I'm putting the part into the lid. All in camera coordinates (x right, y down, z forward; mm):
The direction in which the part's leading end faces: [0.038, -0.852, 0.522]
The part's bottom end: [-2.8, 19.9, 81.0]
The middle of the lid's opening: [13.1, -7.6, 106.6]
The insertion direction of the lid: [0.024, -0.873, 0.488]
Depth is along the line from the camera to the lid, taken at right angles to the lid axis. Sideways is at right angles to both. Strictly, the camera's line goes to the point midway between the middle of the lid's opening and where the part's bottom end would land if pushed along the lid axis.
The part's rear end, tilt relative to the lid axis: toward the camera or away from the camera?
Toward
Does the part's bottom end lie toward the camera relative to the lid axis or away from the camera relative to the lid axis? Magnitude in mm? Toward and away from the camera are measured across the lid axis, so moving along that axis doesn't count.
Toward, 10 mm
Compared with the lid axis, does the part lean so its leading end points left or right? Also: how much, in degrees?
Right, 1°
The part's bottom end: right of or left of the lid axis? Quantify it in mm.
Left, 14 mm
